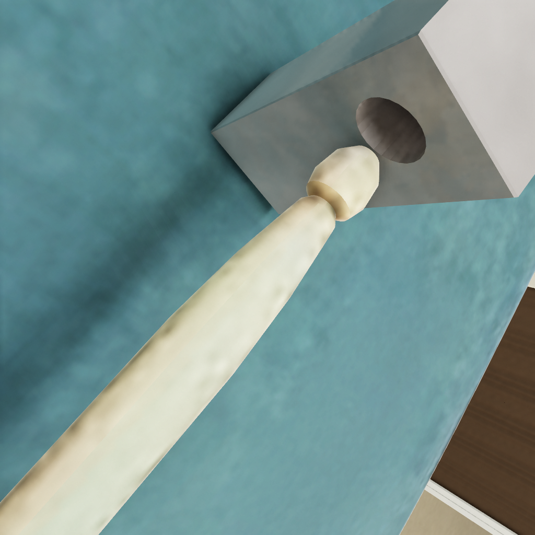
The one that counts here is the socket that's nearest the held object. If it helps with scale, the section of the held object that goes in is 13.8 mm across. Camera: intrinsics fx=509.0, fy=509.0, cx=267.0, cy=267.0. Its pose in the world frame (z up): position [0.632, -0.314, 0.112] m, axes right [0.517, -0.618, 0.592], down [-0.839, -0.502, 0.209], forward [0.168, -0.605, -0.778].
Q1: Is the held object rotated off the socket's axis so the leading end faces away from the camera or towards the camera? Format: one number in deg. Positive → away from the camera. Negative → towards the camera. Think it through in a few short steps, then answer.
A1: Leading end at (370, 153)
50 mm back along its center line: (223, 320)
If it were straight, that would be at (223, 320)
The difference has a component of 0.4 px towards the camera
At about 0.81 px/mm, that's 0.4 / 0.81 = 0.5 mm
Its rear end leans asin(0.5 / 50) = 1° that way, so its leading end points away from the camera
Answer: 1
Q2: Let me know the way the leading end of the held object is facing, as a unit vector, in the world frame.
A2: [0.98, -0.21, -0.01]
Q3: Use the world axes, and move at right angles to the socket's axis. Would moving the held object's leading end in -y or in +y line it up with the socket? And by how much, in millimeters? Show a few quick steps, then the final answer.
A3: Move right ≈ 0.1 mm, along [-0.16, -0.79, 0.59]
Move away from the camera ≈ -8.7 mm, along [-0.12, -0.57, -0.81]
y: 0.1 × -0.79 + -8.7 × -0.57 = 4.9 mm
Answer: 4.9 mm +y
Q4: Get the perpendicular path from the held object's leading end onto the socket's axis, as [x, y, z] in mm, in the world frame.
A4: [1.0, 4.9, 7.1]
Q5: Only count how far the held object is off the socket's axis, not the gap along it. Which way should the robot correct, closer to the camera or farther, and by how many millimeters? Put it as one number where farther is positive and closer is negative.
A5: -8.7 mm
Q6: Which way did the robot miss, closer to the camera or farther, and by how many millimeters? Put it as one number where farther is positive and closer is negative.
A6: +8.7 mm
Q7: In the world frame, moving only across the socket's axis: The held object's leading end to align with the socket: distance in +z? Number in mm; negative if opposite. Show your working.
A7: Move right ≈ 0.1 mm, along [-0.16, -0.79, 0.59]
Move away from the camera ≈ -8.7 mm, along [-0.12, -0.57, -0.81]
z: 0.1 × 0.59 + -8.7 × -0.81 = 7.1 mm
Answer: 7.1
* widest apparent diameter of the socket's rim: 82 px
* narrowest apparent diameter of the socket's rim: 52 px
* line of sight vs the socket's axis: 54°
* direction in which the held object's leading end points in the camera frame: [0.63, -0.72, 0.30]
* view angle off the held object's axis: 56°
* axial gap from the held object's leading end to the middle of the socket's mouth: 1.1 mm
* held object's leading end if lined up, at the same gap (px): (386, 135)
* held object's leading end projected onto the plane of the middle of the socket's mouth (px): (373, 149)
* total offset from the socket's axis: 8.7 mm
